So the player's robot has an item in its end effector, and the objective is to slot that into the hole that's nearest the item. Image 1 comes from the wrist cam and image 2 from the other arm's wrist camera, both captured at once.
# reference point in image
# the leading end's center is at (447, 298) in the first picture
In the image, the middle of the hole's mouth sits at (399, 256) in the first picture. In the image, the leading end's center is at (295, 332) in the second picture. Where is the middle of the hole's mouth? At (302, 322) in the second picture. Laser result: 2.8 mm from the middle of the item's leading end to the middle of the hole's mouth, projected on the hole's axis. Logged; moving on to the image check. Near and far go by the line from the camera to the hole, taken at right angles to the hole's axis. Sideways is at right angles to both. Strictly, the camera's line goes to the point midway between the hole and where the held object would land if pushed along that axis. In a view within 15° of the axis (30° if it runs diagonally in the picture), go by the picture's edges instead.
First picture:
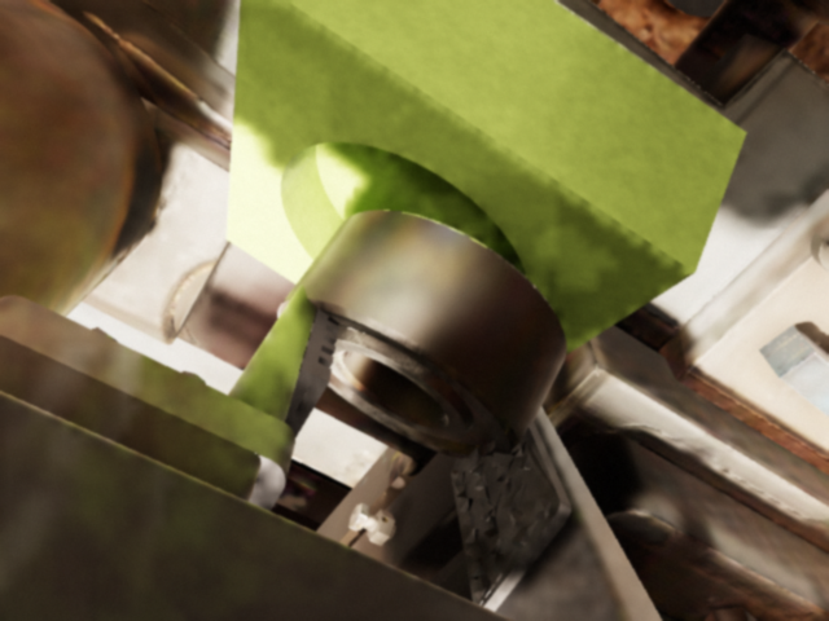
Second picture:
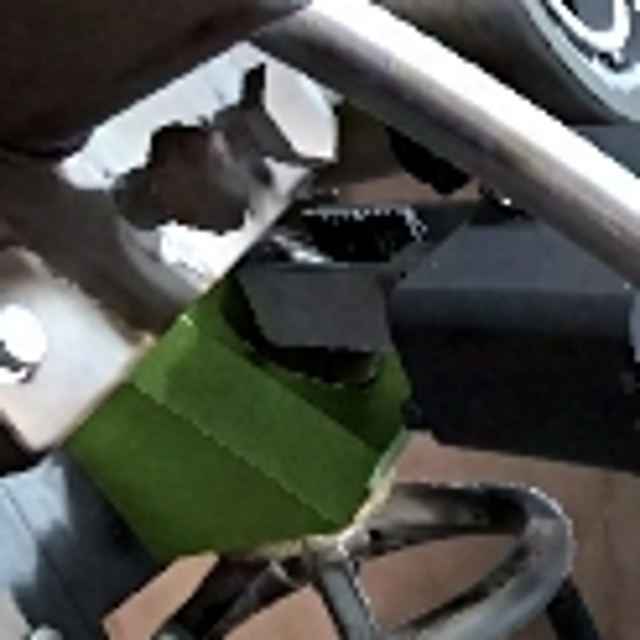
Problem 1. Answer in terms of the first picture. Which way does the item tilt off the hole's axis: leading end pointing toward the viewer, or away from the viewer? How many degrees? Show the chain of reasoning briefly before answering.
Leading end at (447, 298)
20 mm back along its center line: (395, 382)
If it were straight, that would be at (398, 380)
The difference has a component of 3.1 px away from the viewer
At about 2.07 px/mm, that's 3.1 / 2.07 = 1.5 mm
Its rear end leans asin(1.5 / 20) = 4° that way, so its leading end points toward the viewer
=> 4 degrees toward
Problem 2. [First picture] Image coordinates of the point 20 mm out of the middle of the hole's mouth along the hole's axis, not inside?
(347, 333)
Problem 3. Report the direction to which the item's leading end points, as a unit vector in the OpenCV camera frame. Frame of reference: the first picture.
[0.50, -0.77, 0.40]
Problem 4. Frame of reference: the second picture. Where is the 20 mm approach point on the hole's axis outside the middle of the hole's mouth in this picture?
(322, 273)
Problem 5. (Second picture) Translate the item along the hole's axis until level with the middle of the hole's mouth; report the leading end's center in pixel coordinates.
(293, 339)
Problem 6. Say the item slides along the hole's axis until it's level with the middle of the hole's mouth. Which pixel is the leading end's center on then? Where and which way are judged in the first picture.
(454, 288)
